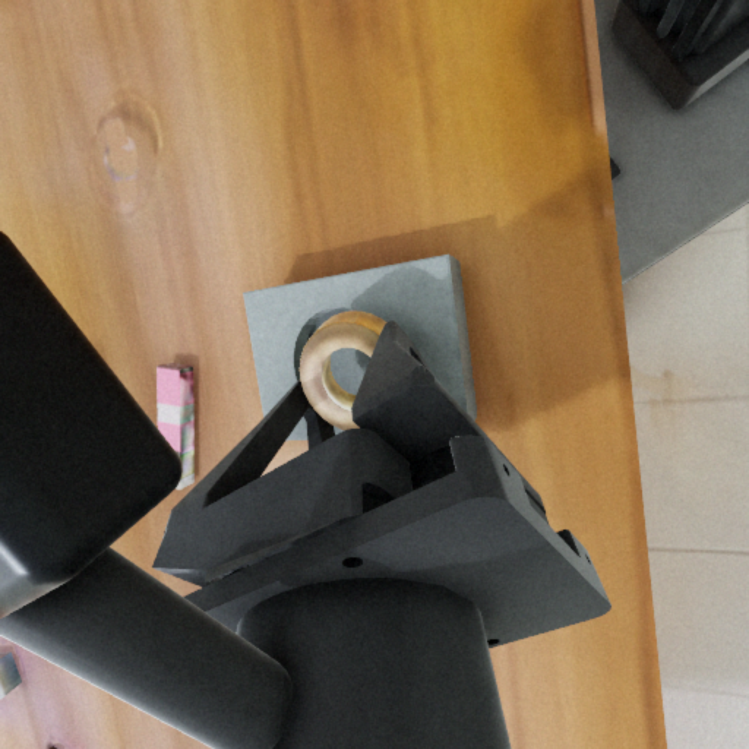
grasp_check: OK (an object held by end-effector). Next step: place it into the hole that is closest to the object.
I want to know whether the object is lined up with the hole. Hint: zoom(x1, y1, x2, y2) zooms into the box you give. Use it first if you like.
zoom(250, 210, 520, 480)
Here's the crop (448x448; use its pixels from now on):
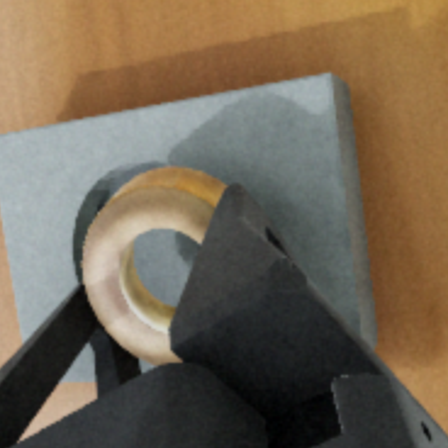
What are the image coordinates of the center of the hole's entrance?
(146, 254)
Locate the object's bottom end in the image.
(179, 259)
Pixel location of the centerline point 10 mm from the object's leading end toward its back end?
(170, 274)
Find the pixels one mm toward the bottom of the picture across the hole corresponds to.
3.7
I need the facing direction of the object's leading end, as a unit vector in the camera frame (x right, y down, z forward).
[0.18, -0.37, 0.91]
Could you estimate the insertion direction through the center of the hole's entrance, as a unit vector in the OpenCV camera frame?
[0.32, -0.14, 0.93]
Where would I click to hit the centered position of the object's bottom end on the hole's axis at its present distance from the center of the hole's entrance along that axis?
(129, 259)
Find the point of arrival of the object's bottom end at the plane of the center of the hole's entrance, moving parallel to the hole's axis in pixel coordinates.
(194, 254)
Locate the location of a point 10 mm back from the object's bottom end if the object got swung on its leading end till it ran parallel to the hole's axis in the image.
(164, 264)
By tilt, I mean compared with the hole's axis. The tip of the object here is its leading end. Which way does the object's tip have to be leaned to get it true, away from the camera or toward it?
Toward
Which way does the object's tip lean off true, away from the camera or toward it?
Away
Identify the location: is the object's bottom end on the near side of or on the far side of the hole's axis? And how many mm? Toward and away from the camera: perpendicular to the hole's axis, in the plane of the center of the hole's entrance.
13 mm to the near side
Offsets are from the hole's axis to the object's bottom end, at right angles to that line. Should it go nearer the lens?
No
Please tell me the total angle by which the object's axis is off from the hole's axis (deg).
15.6
